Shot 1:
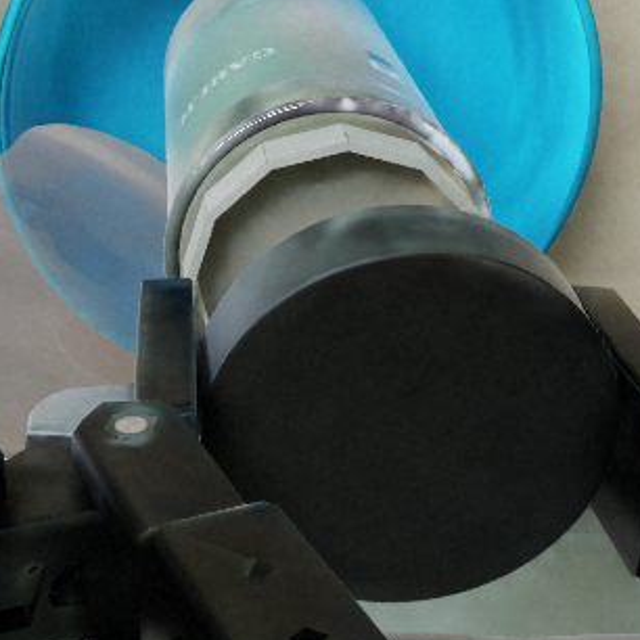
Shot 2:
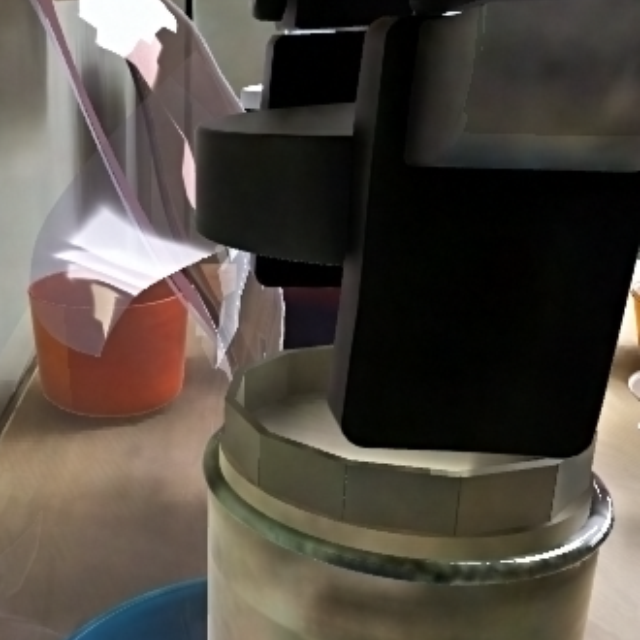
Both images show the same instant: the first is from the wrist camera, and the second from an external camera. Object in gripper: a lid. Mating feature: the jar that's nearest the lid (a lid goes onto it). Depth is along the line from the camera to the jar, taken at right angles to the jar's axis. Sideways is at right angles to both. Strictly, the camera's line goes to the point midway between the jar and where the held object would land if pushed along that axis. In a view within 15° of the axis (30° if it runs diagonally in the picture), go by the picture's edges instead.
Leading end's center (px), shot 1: [390, 384]
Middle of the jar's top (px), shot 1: [337, 285]
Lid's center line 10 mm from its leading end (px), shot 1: [405, 429]
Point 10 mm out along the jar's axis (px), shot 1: [348, 319]
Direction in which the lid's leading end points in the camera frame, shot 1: [-0.01, -0.43, 0.90]
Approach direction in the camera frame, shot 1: [-0.01, -0.42, 0.91]
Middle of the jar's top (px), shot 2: [395, 397]
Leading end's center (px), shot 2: [407, 219]
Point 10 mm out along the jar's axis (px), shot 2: [401, 324]
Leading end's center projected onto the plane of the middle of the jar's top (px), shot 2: [392, 407]
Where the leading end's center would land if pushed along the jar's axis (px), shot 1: [360, 294]
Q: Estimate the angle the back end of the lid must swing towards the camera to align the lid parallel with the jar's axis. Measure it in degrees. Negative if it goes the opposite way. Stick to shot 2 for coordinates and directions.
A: 0
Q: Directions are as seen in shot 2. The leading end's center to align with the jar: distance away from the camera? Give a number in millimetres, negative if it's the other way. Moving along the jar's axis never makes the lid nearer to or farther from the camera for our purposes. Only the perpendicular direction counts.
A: 3.6
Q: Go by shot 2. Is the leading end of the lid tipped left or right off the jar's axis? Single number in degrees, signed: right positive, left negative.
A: 0
